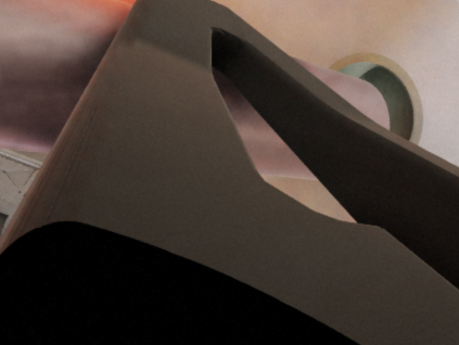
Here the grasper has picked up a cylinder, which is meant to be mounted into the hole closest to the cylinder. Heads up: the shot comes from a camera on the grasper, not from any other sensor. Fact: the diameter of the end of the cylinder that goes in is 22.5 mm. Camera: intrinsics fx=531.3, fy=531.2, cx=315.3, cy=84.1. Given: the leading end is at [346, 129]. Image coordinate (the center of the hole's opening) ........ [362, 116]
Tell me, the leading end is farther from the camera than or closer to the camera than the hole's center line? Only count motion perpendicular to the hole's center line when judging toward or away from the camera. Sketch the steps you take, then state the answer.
Leading end at [346, 129], hole at [362, 116]
Gap along the axis ≈ 11.6 mm
Pushed straight in, it lands at [371, 127]
Its miss has a component of 8.1 px closer to the camera
Scale that way ≈ 3.78 px/mm
Offset = 8.1 / 3.78 = 2.1 mm
Answer: closer

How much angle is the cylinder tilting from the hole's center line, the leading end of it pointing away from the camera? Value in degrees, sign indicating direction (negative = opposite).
-10

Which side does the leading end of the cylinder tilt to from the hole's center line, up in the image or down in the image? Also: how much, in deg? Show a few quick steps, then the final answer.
Leading end at [346, 129]
50 mm back along its center line: [130, 84]
If it were straight, that would be at [162, 149]
The difference has a component of 69.2 px up in the image
At about 7.01 px/mm, that's 69.2 / 7.01 = 9.9 mm
Its back end leans asin(9.9 / 50) = 11° that way, so its leading end points down in the image
Answer: down, 11 degrees
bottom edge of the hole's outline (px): [367, 171]
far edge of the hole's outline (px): [317, 120]
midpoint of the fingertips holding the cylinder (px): [159, 60]
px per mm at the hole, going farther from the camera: 3.7
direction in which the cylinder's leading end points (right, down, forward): [0.68, 0.19, 0.70]
